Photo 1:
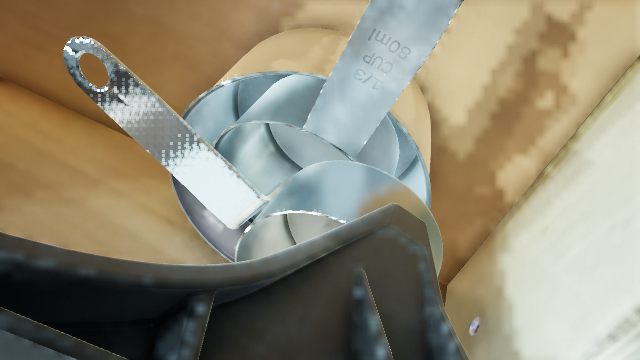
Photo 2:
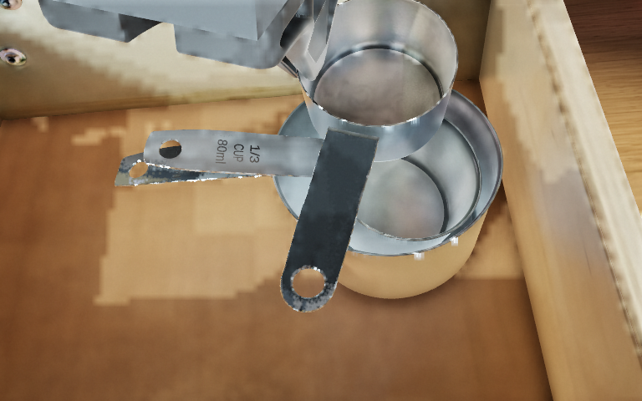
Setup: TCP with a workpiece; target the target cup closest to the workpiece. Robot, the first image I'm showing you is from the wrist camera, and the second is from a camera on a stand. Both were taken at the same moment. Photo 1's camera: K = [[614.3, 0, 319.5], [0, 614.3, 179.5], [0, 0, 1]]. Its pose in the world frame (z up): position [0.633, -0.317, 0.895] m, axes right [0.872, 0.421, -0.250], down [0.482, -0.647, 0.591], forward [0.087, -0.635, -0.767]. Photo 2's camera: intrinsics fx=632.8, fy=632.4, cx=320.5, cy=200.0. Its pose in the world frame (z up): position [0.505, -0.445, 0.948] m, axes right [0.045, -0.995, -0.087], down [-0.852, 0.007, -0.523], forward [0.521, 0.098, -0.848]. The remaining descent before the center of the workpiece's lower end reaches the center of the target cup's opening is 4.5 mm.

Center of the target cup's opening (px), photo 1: (297, 194)
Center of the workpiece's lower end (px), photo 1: (358, 230)
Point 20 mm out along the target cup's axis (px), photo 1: (278, 236)
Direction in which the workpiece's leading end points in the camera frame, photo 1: [0.38, -0.55, 0.74]
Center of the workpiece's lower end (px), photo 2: (376, 104)
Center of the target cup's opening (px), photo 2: (385, 155)
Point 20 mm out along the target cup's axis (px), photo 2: (385, 122)
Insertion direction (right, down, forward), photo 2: [0.09, 0.52, 0.85]
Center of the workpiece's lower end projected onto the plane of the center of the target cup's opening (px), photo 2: (377, 111)
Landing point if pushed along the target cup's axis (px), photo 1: (361, 221)
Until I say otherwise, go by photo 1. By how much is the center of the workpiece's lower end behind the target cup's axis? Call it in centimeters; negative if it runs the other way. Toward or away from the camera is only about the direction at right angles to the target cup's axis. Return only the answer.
0.09
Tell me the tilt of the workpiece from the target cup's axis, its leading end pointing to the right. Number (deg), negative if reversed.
8
